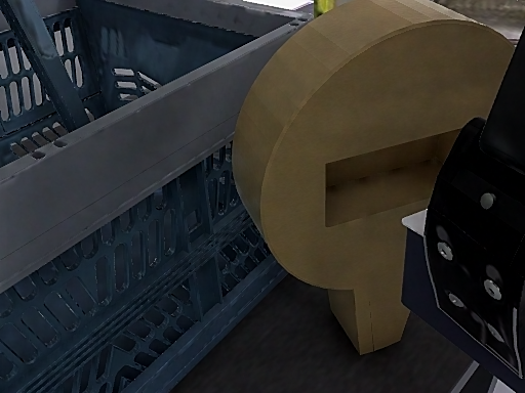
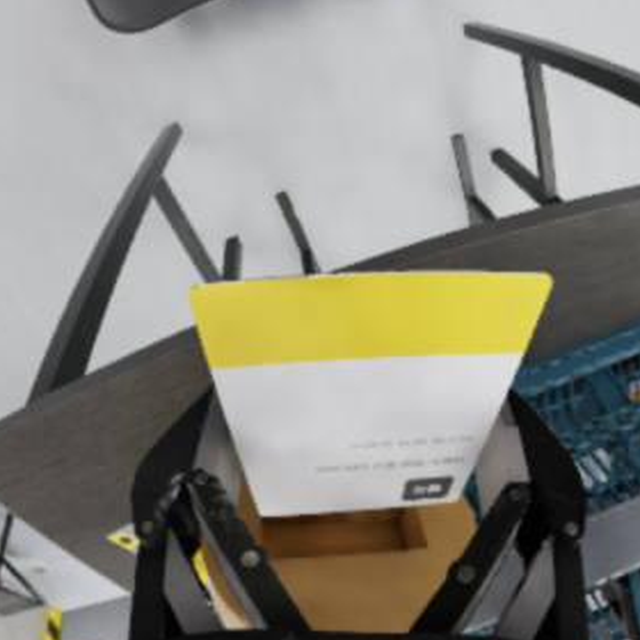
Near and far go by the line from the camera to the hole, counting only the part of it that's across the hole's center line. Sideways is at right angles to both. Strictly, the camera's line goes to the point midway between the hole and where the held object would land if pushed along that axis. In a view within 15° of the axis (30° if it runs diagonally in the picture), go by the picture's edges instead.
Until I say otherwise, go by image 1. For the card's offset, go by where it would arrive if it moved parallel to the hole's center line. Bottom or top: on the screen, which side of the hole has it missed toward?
top
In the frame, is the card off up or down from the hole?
up
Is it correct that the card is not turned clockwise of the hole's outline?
No
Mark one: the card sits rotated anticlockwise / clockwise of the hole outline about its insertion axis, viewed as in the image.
clockwise
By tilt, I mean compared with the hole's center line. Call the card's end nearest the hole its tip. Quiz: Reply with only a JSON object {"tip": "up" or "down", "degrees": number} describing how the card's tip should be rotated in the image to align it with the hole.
{"tip": "up", "degrees": 12}
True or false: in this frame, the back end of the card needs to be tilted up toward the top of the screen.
False
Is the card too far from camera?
No
